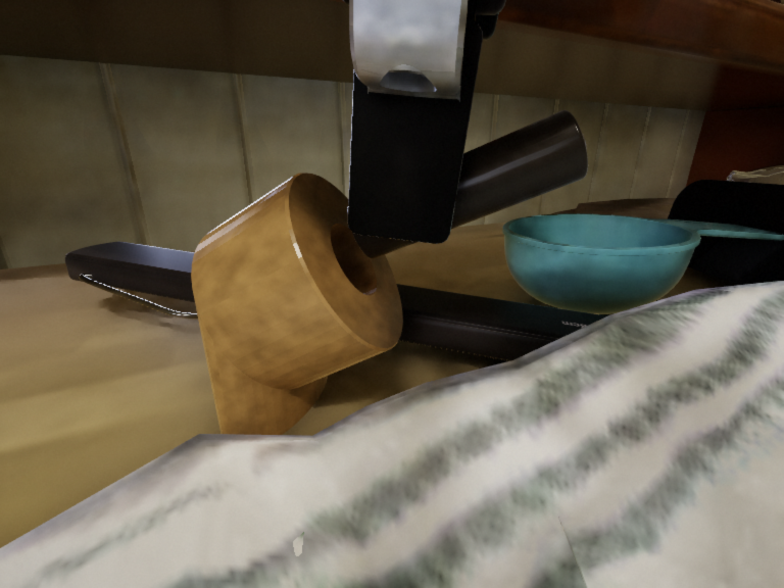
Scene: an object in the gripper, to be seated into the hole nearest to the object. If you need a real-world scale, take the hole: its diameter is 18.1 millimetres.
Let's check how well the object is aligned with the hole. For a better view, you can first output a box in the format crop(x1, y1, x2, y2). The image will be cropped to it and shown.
crop(330, 60, 610, 340)
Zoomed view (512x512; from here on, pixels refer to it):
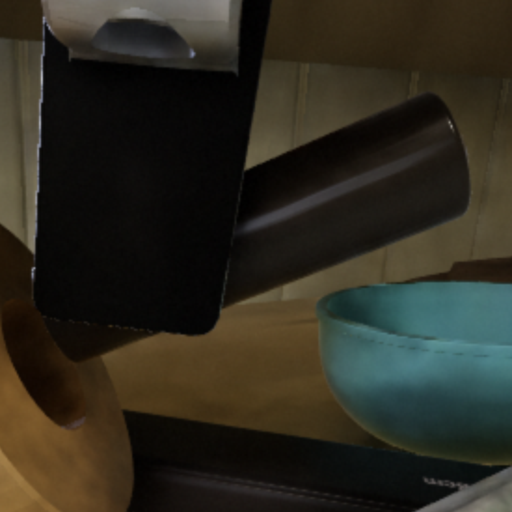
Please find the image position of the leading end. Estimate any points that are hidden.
(52, 315)
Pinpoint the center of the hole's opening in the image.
(46, 364)
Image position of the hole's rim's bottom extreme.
(80, 427)
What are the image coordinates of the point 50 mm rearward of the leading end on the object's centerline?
(451, 152)
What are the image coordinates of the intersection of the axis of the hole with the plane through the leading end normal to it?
(58, 357)
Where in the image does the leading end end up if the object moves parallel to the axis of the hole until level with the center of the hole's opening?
(41, 322)
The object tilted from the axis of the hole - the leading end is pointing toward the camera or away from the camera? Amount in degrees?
toward, 2 degrees
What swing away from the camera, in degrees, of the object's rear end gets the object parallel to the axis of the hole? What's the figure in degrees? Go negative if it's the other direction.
-2
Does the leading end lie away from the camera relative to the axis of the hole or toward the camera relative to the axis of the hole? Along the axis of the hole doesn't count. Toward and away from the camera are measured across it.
away
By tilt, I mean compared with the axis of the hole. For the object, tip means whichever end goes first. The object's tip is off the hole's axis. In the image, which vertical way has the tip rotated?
Up
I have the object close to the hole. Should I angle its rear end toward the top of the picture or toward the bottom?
Top
